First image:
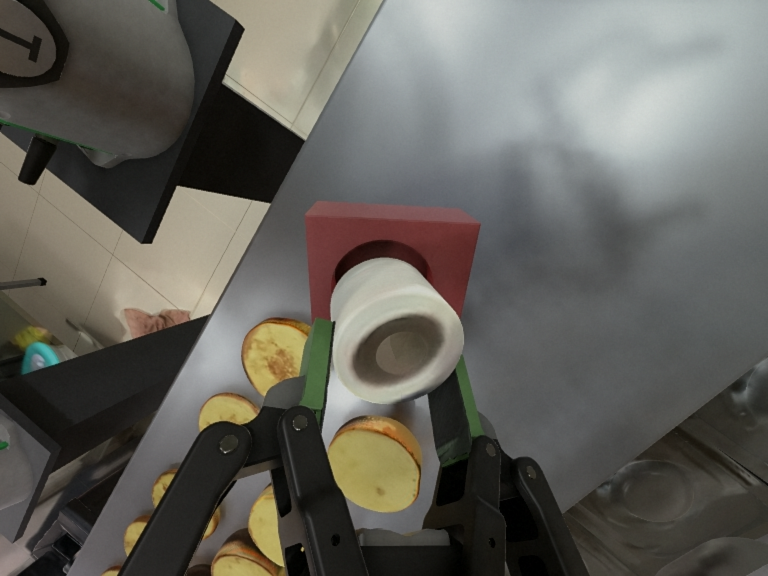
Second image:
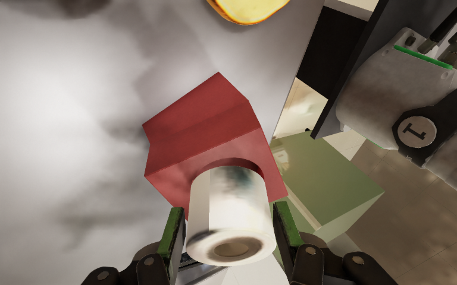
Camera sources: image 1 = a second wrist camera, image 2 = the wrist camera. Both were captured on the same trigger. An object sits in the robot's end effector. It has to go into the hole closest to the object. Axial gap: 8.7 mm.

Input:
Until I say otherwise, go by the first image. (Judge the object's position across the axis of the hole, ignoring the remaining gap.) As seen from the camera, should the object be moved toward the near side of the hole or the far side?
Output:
near

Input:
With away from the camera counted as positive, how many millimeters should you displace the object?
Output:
-5.8 mm

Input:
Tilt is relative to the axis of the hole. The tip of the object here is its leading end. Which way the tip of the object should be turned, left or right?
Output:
It should be turned to the right.

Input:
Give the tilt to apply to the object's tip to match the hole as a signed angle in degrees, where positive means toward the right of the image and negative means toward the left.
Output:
+9°

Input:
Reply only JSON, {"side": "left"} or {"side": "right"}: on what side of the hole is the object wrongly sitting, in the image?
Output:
{"side": "left"}

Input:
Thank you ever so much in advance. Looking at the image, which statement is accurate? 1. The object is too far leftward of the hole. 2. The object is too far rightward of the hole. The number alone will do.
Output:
1

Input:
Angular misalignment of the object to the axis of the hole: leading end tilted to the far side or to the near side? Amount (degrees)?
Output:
3° to the far side

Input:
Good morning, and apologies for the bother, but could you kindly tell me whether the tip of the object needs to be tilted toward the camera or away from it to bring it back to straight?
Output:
Toward
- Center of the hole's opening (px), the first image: (382, 289)
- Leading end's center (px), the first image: (381, 305)
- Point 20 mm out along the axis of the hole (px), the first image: (384, 306)
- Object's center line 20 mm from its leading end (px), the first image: (388, 322)
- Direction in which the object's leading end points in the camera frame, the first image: [-0.19, -0.39, 0.90]
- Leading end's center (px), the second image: (228, 189)
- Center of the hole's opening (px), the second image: (228, 185)
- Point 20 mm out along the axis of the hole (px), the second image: (232, 205)
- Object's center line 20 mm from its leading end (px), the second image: (229, 212)
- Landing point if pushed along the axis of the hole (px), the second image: (226, 181)
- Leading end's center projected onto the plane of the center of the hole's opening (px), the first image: (380, 298)
